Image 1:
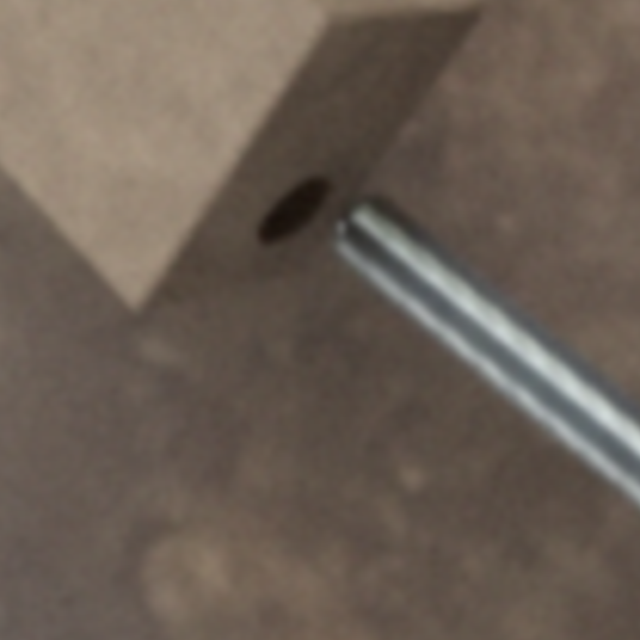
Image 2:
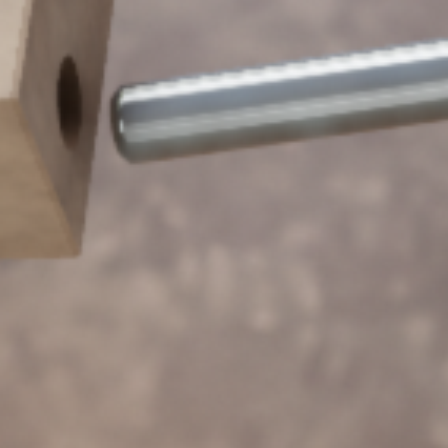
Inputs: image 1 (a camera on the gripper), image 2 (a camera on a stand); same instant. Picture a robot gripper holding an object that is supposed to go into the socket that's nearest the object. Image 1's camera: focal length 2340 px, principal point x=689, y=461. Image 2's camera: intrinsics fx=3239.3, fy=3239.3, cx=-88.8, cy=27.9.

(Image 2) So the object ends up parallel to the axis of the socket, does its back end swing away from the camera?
No
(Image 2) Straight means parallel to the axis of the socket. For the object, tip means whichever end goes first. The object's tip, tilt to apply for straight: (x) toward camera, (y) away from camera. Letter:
y
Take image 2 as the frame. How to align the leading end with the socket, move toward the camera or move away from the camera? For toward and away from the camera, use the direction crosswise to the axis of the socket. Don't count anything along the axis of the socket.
Toward
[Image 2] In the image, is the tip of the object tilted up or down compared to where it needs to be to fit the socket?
down
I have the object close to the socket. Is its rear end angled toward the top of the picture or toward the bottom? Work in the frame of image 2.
Top
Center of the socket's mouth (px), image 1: x=294, y=210
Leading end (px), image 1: x=352, y=219
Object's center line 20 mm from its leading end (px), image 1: x=507, y=346
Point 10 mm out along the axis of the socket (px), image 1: x=364, y=285
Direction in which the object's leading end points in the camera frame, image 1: [-0.75, -0.61, 0.24]
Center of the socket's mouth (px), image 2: x=69, y=103
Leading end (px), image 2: x=115, y=126
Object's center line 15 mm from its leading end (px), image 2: x=278, y=103
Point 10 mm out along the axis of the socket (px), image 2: x=178, y=99
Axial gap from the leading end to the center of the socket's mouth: 0.0031 m
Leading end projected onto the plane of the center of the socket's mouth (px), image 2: x=83, y=127
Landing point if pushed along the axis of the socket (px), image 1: x=331, y=197
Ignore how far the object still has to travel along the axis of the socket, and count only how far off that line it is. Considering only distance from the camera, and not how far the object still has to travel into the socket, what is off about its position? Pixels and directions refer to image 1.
It is too far from the camera
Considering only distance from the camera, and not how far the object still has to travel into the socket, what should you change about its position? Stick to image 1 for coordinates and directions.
Move it closer to the camera
